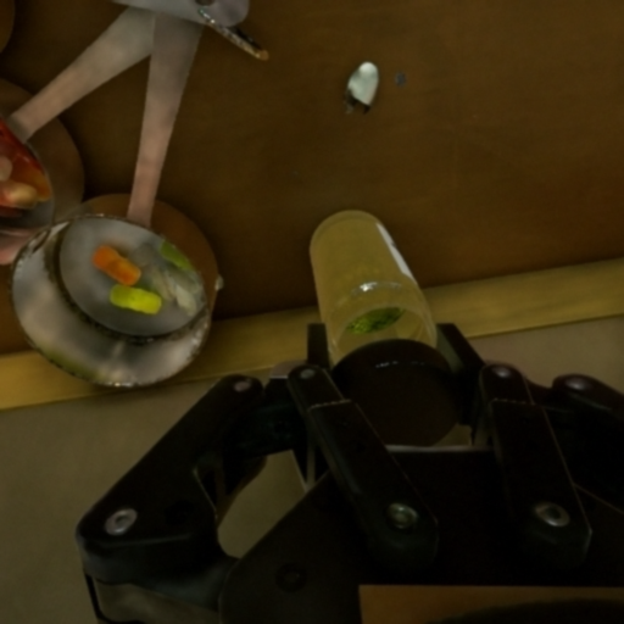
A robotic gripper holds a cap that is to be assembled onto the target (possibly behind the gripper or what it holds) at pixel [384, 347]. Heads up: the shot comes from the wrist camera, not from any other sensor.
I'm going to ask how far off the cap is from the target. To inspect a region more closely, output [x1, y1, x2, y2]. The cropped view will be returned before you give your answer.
[240, 220, 490, 470]
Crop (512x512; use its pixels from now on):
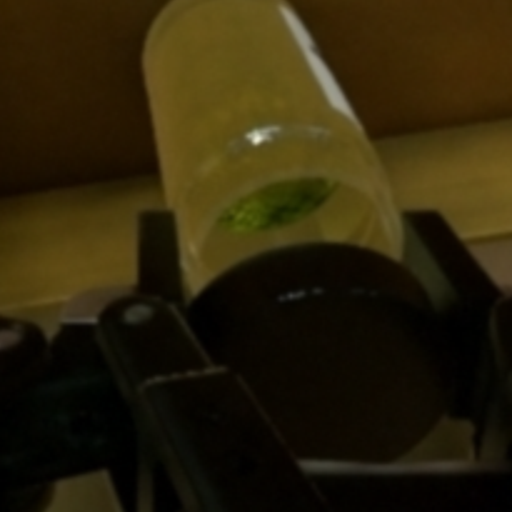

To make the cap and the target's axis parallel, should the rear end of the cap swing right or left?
Right

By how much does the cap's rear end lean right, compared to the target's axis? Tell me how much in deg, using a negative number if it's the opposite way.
-2

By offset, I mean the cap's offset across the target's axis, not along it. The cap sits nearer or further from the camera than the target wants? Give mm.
Further, 6.9 mm.

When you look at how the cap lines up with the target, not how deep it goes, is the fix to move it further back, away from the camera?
No

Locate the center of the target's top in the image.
(295, 259)

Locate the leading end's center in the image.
(303, 345)

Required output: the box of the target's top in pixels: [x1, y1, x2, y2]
[186, 167, 403, 340]

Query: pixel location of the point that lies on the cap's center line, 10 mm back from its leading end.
(315, 389)

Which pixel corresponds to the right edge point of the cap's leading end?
(433, 308)

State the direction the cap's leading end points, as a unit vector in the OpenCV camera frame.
[-0.04, -0.55, 0.83]

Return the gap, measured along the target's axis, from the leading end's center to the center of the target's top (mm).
13.5 mm

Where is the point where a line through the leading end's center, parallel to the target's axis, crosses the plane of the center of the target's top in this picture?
(287, 293)

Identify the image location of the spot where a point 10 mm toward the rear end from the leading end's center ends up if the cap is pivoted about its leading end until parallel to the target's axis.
(317, 388)

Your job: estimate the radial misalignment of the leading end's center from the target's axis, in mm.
7.7 mm
